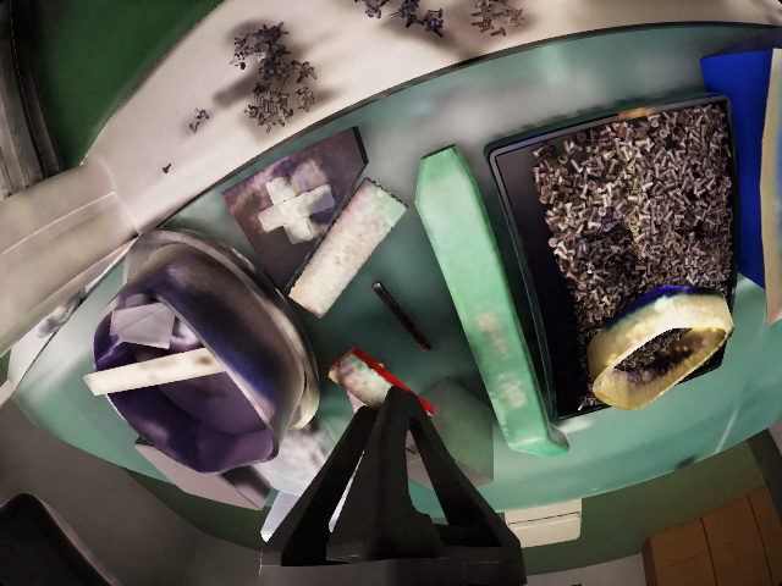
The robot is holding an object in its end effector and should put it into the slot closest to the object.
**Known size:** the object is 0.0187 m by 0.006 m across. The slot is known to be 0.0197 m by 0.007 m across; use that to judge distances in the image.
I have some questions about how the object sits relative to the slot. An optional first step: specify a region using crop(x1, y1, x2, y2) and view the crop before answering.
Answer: crop(300, 320, 510, 530)
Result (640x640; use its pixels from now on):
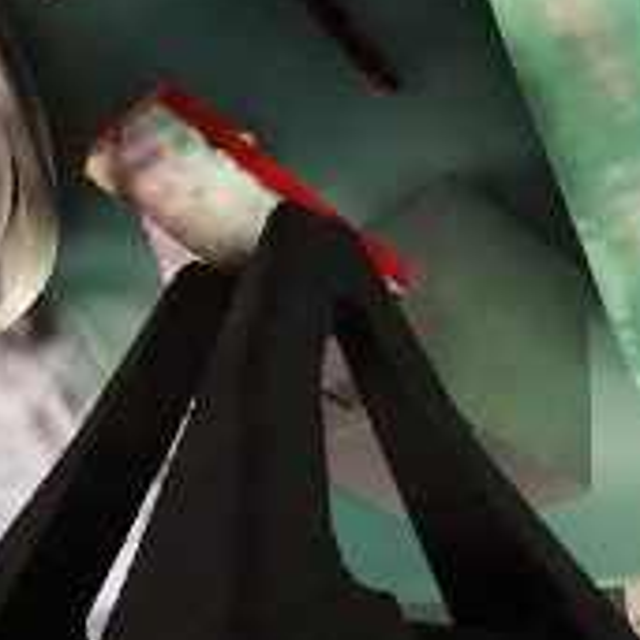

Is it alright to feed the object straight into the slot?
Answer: Not yet. Tilt the object's tail end 2 degrees toward the bottom of the picture, pivoting on its leading end. Twist it 3 degrees clockwise, as seen from its tail end. Shift the object 11 mm toward the bottom of the picture and 5 mm further from the camera. Then push it straight in.

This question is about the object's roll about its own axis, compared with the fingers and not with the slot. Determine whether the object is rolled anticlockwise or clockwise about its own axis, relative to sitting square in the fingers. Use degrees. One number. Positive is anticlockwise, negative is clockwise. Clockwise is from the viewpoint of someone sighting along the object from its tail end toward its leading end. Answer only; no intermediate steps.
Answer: 0

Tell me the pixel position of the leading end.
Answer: (364, 308)

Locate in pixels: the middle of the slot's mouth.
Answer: (360, 388)

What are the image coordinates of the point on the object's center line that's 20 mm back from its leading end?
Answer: (267, 237)

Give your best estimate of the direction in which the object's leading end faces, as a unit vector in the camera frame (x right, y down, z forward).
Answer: [0.73, 0.65, 0.21]

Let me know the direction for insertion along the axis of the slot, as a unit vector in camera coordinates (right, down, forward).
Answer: [0.75, 0.63, 0.21]

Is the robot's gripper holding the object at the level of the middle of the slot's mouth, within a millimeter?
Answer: no

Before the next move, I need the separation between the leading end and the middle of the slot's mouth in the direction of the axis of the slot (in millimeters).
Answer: 11 mm

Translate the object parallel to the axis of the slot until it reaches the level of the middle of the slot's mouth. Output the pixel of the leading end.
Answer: (413, 340)
